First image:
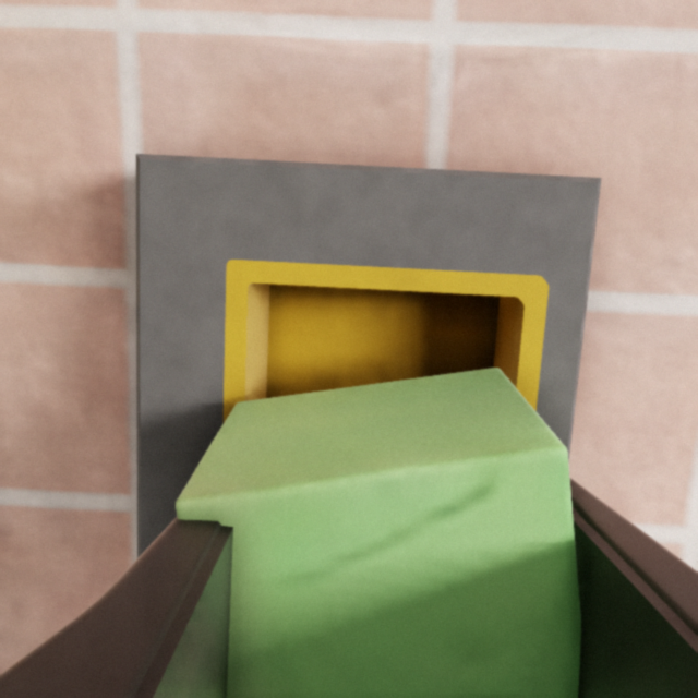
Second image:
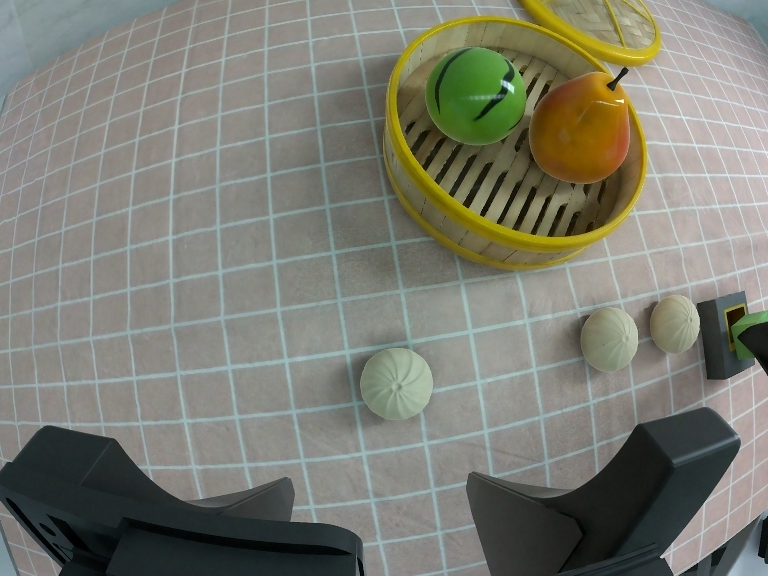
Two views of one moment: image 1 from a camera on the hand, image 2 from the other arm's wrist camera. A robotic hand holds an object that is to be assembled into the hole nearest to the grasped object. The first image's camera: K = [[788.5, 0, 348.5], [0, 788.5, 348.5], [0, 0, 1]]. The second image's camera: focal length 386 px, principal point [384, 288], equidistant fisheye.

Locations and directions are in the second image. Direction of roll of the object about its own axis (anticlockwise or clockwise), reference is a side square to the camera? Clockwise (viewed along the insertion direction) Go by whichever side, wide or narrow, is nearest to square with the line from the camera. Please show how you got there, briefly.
Across its leading end, its midline runs from [737, 320] to [745, 352]
Square to the camera, that would run from [740, 319] to [742, 354]
So it's rolled about 19° anticlockwise
So: anticlockwise

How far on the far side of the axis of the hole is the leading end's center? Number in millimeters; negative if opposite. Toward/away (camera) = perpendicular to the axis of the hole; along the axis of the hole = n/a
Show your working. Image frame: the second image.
The second image: leading end at [741, 336], hole at [738, 326]
The first image: leading end at [383, 509], hole at [377, 424]
Let g be the gap along the axis, d the offset away from the second image's camera, and s the offset downward in the second image
s ≈ 10.5 mm
In the second image it looks 3.5 mm out along the axis: 0.8 g + 0.59 d - 0.01 s = 3.5
In the first image it looks 1.1 mm across the axis (right is positive): 0.99 d - 0.17 s = 1.1
Solving: g = 2.4 mm, d = 2.9 mm
So: 2.9

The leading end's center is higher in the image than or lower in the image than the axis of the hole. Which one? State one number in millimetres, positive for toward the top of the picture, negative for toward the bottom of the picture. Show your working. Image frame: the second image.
Leading end at [741, 336], hole at [738, 326]
Gap along the axis ≈ 2.3 mm
Pushed straight in, it lands at [740, 337]
Its miss has a component of 10.5 px toward the bottom of the picture
Scale that way ≈ 1.0 px/mm
Offset = 10.5 / 1.0 = 10.5 mm
So: -10.5

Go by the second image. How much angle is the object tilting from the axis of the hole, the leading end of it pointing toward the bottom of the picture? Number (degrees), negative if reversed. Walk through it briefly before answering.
Leading end at [741, 336]
10 mm back along its center line: [749, 335]
If it were straight, that would be at [749, 336]
The difference has a component of 0.1 px toward the top of the picture
At about 1.03 px/mm, that's 0.1 / 1.03 = 0.1 mm
Its back end leans asin(0.1 / 10) = 1° that way, so its leading end points toward the bottom of the picture
So: 1

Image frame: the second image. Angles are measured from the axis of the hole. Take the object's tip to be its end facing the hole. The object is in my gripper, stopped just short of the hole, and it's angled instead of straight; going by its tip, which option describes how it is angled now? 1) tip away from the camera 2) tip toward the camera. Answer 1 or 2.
2

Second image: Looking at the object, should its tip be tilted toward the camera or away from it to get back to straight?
away

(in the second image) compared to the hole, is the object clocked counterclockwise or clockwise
counterclockwise

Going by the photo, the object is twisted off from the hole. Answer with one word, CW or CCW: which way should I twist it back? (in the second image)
CW
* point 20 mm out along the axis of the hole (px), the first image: [375, 480]
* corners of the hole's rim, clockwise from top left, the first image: [247, 281], [525, 297], [499, 559], [241, 542]
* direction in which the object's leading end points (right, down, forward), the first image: [-0.01, -0.20, 0.98]
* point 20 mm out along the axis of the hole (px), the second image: [752, 324]
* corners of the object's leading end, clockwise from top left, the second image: [730, 327], [745, 314], [752, 346], [737, 359]
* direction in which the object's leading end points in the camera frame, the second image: [-0.07, 0.18, 0.98]
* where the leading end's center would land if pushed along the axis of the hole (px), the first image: [383, 502]

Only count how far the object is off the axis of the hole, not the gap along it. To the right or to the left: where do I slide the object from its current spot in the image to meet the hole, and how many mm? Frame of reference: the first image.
To the left, 1.0 mm

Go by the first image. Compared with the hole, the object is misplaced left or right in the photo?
Right
